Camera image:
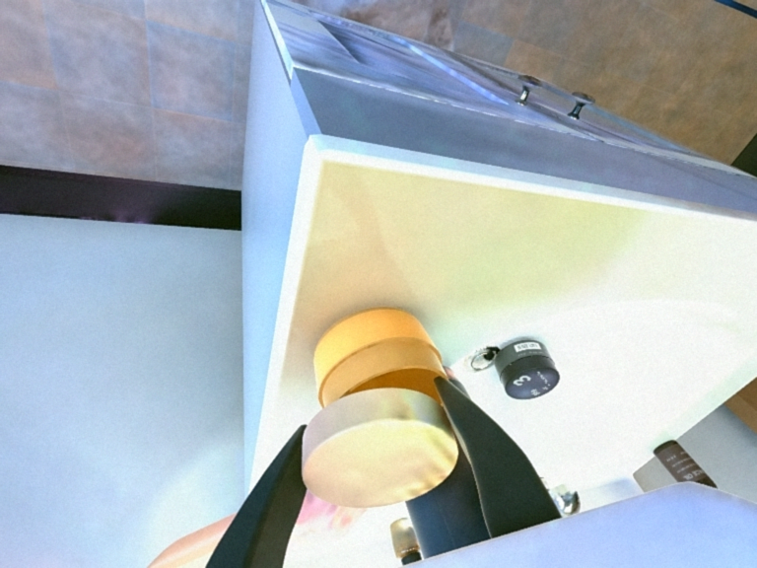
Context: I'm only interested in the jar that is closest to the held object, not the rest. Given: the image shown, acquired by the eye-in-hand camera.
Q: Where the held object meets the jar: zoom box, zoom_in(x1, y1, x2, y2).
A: zoom_in(280, 278, 570, 568)
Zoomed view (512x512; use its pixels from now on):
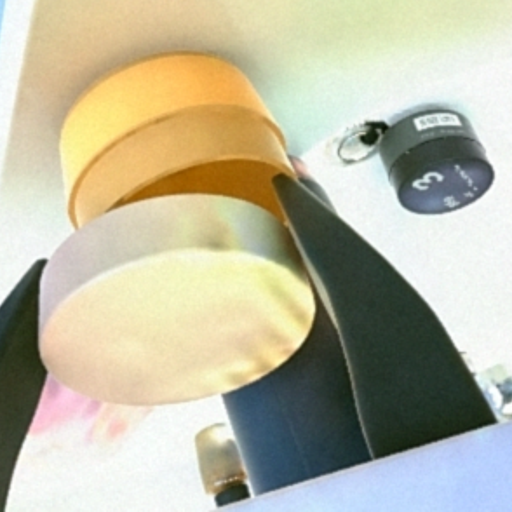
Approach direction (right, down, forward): [-0.29, -0.63, 0.72]
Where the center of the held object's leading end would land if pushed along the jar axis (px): x=161, y=246
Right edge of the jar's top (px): x=302, y=189
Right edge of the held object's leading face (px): x=297, y=248
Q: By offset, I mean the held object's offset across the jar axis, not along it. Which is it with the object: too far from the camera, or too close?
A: Too far from the camera, 3 mm.
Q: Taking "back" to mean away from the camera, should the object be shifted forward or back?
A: forward
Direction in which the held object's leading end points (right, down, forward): [-0.14, -0.58, 0.81]
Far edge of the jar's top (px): x=211, y=278
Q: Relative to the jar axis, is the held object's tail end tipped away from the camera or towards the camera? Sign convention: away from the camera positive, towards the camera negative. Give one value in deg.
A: -7
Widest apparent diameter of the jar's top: 228 px
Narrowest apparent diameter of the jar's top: 116 px
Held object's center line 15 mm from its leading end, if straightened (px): x=187, y=331
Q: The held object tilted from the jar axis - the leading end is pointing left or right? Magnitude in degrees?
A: Right, 8°
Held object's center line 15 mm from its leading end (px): x=179, y=330
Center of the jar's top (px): x=196, y=228
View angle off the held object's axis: 57°
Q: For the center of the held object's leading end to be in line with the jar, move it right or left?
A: Right
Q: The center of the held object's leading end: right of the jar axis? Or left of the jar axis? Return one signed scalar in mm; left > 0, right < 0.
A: 11
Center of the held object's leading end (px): x=171, y=279
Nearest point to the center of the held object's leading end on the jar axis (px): x=208, y=260
